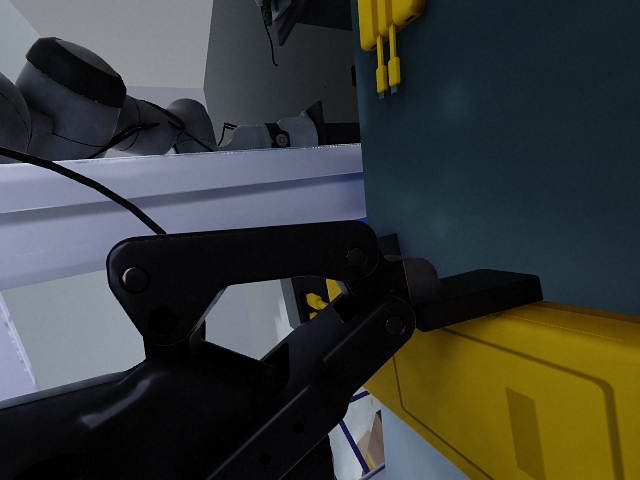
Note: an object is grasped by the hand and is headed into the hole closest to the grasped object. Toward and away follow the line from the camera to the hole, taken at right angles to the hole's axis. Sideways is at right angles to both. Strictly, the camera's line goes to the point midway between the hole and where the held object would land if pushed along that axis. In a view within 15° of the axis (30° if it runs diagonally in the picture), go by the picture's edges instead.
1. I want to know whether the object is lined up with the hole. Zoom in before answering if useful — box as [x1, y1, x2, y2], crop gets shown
[250, 250, 350, 350]
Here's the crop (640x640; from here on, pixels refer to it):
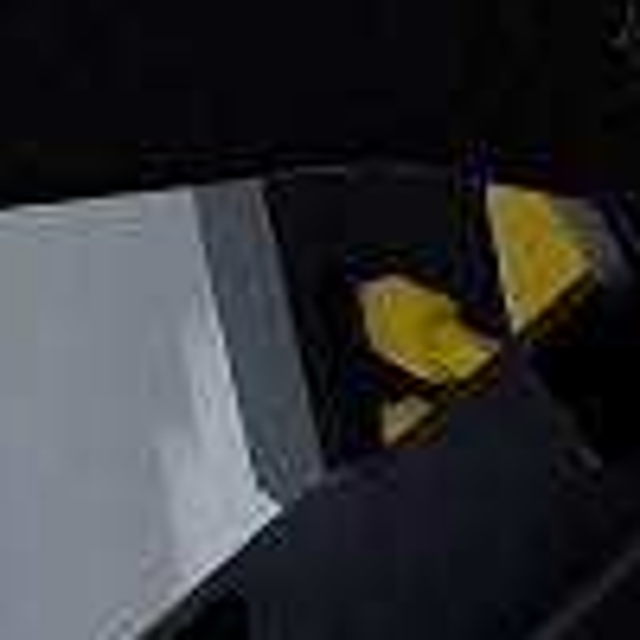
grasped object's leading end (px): (375, 364)
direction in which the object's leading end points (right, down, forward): [-0.42, 0.03, 0.91]
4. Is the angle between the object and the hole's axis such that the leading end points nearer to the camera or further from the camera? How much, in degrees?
nearer, 1°
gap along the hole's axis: 12.2 mm
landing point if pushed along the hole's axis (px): (342, 348)
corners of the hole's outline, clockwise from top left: (312, 272), (364, 256), (405, 446), (354, 465)
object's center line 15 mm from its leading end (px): (420, 389)
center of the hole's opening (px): (359, 360)
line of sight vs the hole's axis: 24°
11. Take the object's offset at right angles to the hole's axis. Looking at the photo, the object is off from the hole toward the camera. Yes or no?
Yes
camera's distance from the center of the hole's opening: 24.0 cm
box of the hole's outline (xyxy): [312, 256, 405, 465]
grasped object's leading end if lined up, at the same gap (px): (392, 376)
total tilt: 2°
